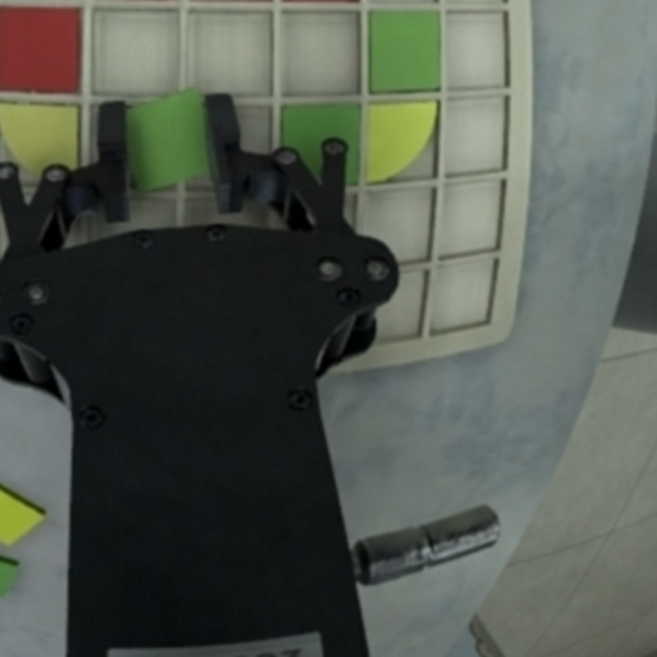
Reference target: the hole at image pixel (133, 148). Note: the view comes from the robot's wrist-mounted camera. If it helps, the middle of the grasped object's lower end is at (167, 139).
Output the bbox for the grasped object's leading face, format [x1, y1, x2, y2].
[114, 86, 220, 191]
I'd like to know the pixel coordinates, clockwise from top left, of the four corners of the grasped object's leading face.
(114, 111), (196, 86), (220, 166), (139, 191)
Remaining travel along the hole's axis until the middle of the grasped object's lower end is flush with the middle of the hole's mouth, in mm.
Hard to tell from nearly end-on: roughly 0 to 6 mm. A side view would settle it.
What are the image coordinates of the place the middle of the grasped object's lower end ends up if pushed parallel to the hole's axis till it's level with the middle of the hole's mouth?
(167, 139)
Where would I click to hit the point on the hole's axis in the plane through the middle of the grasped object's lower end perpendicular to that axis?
(133, 148)
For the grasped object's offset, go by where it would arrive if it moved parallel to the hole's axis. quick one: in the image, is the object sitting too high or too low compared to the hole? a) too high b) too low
a
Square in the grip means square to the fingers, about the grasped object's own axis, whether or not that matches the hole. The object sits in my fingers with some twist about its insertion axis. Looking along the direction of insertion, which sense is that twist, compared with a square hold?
Counterclockwise
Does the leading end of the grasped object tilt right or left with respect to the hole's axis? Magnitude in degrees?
Unclear from this view: somewhere between 15 deg left and 20 deg right. I'd look again from closer, or from another side.
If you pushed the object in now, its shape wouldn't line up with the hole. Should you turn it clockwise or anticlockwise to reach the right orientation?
Turn it clockwise.
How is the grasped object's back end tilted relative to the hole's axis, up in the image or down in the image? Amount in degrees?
Can't tell exactly from this view: somewhere between 15 deg up and 21 deg down. I'd look again from closer, or from another side.
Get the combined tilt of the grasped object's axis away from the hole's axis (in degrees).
1 deg
